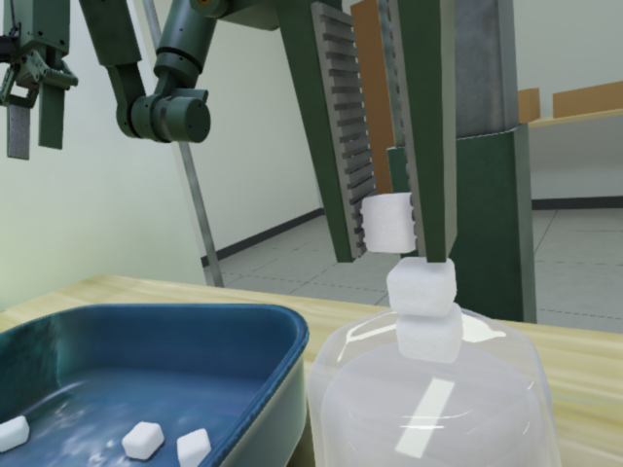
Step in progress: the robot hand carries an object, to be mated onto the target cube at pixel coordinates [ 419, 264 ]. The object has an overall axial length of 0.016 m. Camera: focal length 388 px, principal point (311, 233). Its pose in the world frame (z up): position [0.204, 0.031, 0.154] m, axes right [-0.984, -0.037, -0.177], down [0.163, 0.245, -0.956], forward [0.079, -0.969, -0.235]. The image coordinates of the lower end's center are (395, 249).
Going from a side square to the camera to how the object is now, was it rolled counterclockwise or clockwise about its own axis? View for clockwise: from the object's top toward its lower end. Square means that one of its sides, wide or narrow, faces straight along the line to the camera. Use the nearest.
clockwise

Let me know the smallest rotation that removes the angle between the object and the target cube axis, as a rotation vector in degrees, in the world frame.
[-6, 3, 0]

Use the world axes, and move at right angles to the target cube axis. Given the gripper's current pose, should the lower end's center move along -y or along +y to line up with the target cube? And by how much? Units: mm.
5.9 mm +y

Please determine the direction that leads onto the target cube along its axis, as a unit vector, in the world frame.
[0.00, 0.00, -1.00]

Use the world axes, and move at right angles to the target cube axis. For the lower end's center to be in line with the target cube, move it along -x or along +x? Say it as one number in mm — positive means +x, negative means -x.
-5.3

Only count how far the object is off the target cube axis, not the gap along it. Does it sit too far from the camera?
Yes.

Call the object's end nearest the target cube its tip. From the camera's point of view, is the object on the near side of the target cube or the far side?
The far side.

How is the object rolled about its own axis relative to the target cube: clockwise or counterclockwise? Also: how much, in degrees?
10.7° clockwise

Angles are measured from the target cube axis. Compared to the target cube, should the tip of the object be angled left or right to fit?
Right.

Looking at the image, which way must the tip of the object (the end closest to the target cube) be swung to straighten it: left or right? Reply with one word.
right

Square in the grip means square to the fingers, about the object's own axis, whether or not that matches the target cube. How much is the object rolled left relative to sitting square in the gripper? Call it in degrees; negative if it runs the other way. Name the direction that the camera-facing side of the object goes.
14.0

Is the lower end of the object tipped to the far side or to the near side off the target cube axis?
near side

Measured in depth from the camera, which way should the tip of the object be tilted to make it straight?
Away from the camera

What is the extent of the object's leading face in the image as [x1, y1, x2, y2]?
[362, 244, 429, 255]

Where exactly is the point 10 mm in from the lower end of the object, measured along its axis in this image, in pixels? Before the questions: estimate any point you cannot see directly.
(392, 216)

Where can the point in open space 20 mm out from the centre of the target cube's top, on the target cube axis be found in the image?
(411, 194)

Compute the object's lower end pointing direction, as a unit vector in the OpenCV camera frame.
[0.12, 0.98, 0.14]

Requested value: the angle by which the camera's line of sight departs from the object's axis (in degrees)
78.1

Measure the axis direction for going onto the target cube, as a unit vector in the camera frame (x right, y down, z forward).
[0.18, 0.96, 0.24]

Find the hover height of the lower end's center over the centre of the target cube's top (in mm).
3.4

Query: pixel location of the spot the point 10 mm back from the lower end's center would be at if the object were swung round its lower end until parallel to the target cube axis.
(391, 216)

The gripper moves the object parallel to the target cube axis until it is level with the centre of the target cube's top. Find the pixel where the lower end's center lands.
(397, 260)
